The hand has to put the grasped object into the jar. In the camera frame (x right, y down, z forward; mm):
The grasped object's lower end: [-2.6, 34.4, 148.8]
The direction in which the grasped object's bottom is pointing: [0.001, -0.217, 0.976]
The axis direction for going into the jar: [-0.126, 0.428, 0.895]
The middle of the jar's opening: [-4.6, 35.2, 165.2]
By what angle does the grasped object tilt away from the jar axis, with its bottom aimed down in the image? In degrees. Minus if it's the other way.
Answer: -38.1
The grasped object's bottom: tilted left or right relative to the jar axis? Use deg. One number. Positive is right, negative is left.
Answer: 5.7
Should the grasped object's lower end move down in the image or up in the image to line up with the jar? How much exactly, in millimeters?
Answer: Up, 6.4 mm
